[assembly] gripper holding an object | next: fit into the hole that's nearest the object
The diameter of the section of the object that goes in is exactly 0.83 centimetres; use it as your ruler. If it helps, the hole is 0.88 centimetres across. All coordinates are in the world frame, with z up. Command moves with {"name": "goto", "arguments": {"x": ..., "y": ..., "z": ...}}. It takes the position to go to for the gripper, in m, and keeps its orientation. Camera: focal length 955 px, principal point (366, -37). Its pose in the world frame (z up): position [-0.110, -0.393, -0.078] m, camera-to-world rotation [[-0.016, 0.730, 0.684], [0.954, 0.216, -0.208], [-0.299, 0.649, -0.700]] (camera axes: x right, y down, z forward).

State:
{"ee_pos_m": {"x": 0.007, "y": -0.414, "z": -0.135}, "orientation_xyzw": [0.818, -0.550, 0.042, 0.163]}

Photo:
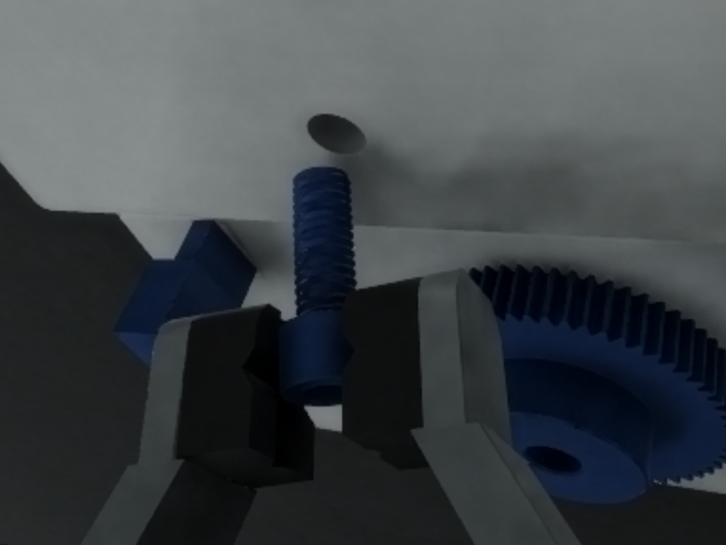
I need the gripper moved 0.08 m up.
{"name": "goto", "arguments": {"x": 0.007, "y": -0.414, "z": -0.055}}
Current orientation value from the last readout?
[0.818, -0.550, 0.042, 0.163]
